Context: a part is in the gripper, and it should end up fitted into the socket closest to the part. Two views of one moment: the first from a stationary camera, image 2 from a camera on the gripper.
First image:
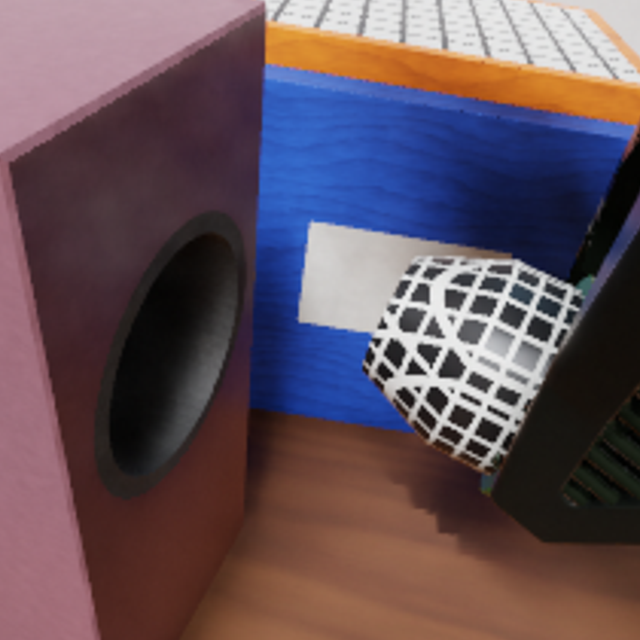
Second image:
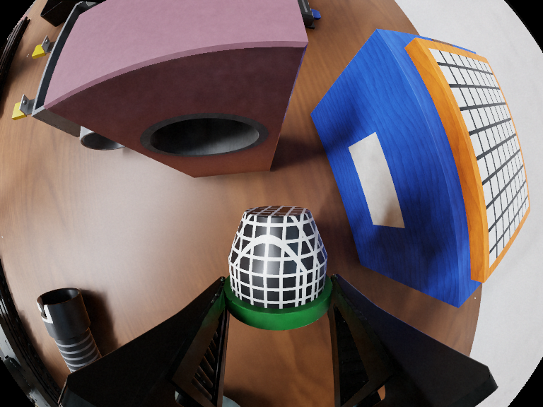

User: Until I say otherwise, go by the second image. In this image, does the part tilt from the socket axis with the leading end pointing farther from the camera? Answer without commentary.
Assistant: No
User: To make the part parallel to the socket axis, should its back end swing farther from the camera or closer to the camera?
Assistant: Closer
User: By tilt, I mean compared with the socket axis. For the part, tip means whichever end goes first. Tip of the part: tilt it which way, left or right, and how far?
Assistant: 3° to the left
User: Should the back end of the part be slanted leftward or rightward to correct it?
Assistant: It should be slanted rightward.
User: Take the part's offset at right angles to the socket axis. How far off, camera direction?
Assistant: 4.0 mm too close to the camera.
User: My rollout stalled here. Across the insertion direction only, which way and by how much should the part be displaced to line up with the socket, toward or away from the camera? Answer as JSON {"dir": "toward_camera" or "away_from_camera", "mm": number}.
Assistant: {"dir": "away_from_camera", "mm": 4.0}
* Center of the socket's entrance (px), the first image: [182, 355]
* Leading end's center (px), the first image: [390, 313]
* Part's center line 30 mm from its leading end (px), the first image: [533, 383]
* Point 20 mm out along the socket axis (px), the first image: [287, 390]
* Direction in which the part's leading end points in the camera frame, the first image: [-0.89, -0.44, 0.13]
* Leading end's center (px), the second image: [277, 210]
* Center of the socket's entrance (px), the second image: [204, 140]
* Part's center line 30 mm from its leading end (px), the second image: [277, 281]
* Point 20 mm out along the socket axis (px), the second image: [206, 189]
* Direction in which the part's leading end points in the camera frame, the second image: [-0.01, -0.99, -0.13]
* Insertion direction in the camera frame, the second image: [-0.09, -1.00, 0.01]
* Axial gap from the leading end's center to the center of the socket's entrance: 30.3 mm
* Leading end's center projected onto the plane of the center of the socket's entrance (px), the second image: [270, 132]
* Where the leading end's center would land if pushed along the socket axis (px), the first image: [247, 269]
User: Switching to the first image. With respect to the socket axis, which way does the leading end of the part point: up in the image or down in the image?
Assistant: Up
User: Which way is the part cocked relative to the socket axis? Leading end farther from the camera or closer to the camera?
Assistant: Closer
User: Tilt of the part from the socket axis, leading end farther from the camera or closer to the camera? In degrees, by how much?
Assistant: Closer, 3°
